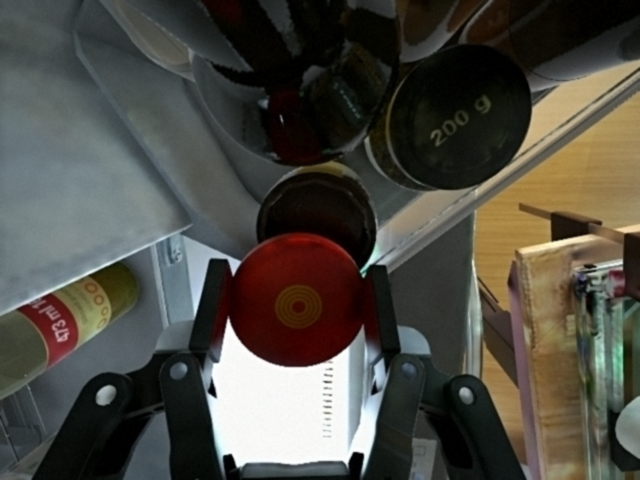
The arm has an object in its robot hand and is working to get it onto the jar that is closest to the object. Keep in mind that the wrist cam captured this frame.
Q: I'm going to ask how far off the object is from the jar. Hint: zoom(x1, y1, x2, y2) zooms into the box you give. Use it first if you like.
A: zoom(190, 130, 540, 480)
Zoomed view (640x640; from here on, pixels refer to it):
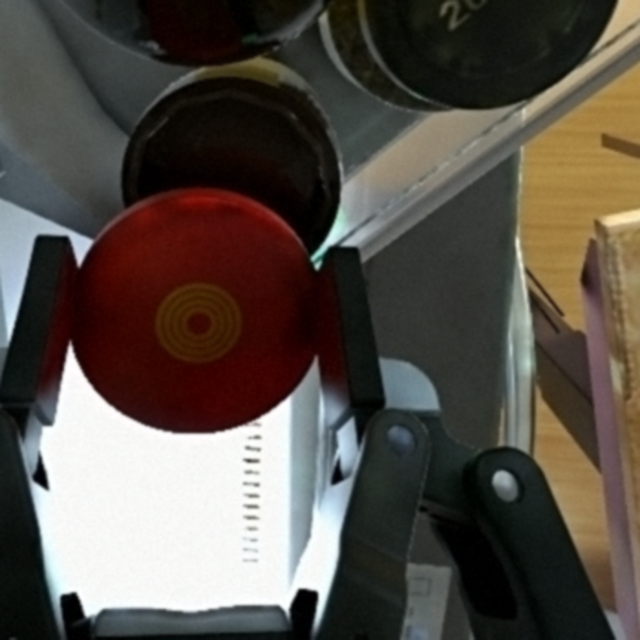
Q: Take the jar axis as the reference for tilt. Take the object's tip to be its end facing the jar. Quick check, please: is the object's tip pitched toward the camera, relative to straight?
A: No
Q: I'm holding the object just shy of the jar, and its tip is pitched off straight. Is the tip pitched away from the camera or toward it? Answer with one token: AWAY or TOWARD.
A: AWAY
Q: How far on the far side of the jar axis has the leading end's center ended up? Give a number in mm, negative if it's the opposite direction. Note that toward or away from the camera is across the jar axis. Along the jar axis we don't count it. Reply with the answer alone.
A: 26.8
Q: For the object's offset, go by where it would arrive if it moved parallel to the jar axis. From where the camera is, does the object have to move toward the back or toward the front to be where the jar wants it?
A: front
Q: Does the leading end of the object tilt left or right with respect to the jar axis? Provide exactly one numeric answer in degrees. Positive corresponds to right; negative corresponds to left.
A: -8
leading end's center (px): (198, 305)
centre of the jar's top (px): (226, 196)
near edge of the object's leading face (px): (238, 193)
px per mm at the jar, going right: 3.6
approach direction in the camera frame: [0.09, -0.28, 0.96]
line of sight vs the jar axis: 17°
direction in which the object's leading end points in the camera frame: [-0.08, -0.21, 0.97]
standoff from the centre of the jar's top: 13.7 mm
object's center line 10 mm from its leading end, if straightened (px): (191, 324)
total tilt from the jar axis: 11°
